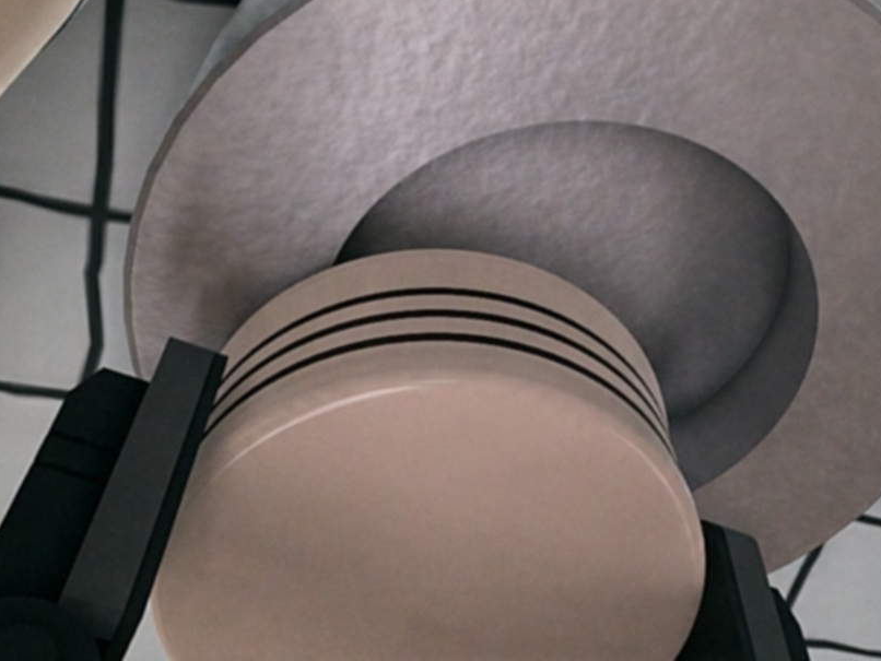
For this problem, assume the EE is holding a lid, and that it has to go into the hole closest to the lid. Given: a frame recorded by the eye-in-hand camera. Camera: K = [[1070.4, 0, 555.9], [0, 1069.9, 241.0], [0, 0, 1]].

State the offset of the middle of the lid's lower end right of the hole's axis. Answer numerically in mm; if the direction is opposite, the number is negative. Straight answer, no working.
-19.0

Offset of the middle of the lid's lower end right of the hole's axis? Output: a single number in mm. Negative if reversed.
-19.0

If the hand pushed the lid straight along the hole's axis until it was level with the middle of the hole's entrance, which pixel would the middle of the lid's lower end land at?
(436, 426)

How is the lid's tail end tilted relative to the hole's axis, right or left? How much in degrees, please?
Right, 1°

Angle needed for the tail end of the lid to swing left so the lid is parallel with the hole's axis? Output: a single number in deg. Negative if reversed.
1

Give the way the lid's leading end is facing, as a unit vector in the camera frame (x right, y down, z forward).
[-0.09, -0.47, 0.88]

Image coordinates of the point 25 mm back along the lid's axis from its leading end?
(434, 592)

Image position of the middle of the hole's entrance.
(571, 347)

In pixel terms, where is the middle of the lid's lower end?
(435, 453)

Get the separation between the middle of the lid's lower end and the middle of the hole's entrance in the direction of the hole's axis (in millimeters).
5.4 mm

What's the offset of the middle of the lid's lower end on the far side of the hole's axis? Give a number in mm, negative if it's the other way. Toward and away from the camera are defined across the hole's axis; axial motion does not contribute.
12.5

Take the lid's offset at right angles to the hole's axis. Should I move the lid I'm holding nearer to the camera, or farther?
I should move it nearer.

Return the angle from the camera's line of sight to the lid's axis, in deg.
39°

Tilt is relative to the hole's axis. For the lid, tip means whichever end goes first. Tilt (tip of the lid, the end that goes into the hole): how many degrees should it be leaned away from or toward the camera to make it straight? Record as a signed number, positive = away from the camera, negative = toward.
-4°

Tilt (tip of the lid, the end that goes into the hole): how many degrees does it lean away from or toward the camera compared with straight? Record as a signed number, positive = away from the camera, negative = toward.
4°

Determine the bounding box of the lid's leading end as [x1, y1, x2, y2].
[196, 248, 664, 619]

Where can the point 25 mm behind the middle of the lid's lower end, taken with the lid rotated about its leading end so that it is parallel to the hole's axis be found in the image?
(431, 602)
